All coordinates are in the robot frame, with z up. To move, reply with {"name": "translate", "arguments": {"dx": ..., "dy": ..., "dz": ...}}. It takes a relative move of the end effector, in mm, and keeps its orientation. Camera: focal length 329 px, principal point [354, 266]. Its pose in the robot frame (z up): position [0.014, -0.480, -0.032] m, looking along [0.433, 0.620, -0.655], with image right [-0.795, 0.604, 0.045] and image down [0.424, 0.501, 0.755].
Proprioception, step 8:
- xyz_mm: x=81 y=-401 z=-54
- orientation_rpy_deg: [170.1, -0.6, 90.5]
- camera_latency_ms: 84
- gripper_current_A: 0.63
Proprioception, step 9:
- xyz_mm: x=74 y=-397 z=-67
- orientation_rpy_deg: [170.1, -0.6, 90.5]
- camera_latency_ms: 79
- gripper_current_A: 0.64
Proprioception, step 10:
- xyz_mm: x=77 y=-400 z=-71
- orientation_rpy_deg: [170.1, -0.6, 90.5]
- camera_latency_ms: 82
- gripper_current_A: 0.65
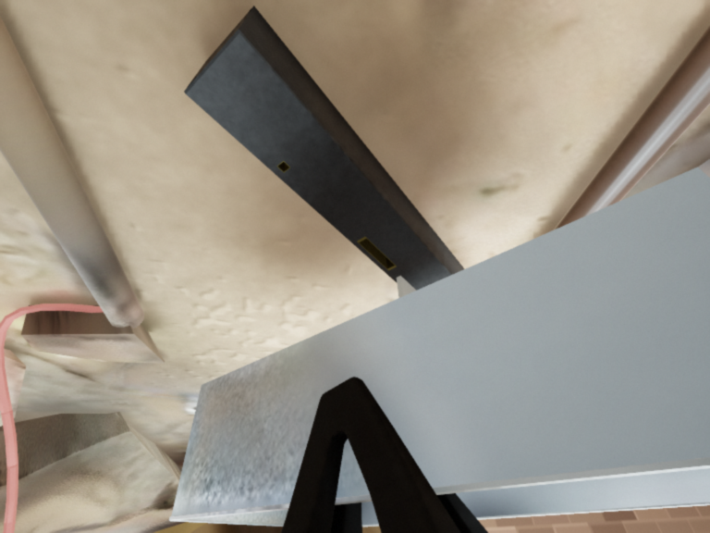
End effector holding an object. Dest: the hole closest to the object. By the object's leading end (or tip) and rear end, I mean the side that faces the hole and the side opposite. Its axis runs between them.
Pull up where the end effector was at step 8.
x=81 y=-401 z=-54

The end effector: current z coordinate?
-71 mm

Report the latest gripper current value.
0.65 A
